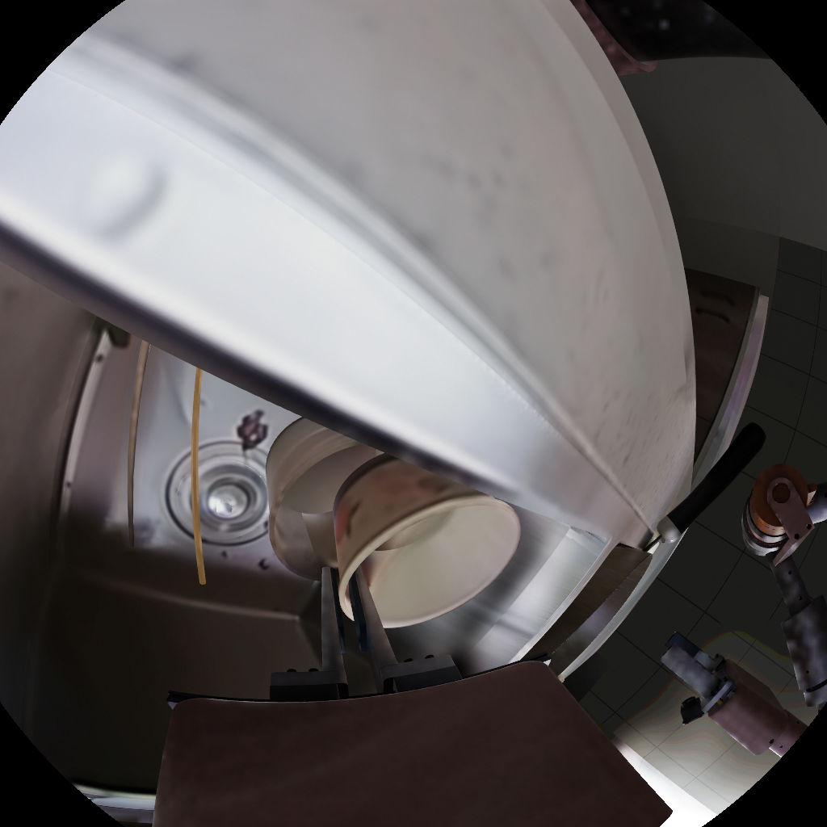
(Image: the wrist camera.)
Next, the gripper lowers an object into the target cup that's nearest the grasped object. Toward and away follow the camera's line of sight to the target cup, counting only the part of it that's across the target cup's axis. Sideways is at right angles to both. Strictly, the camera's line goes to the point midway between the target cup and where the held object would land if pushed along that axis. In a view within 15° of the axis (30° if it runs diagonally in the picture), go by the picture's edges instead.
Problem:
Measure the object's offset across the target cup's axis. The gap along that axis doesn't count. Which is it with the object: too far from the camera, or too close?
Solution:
Too close to the camera, 3.5 mm.
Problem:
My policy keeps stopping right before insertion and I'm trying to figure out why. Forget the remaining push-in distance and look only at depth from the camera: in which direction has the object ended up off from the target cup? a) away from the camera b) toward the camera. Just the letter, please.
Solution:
b
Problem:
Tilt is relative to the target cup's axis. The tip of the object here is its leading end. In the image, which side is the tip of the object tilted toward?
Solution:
Right
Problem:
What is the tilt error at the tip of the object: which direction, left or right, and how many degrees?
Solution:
Right, 10°
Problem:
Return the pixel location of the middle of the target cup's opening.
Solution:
(358, 519)
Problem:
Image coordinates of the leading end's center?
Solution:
(397, 502)
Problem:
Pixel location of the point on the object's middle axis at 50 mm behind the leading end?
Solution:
(426, 556)
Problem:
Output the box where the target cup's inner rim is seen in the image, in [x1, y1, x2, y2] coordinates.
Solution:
[274, 443, 429, 578]
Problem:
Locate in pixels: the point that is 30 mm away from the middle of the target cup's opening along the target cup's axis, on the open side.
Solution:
(377, 546)
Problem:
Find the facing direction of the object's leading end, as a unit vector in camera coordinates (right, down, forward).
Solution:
[-0.38, -0.46, 0.80]
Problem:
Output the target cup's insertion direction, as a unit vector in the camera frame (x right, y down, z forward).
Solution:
[-0.52, -0.38, 0.77]
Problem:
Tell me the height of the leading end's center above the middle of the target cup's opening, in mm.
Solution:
12.6 mm
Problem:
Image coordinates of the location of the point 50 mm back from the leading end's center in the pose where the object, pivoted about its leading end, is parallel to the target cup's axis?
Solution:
(438, 548)
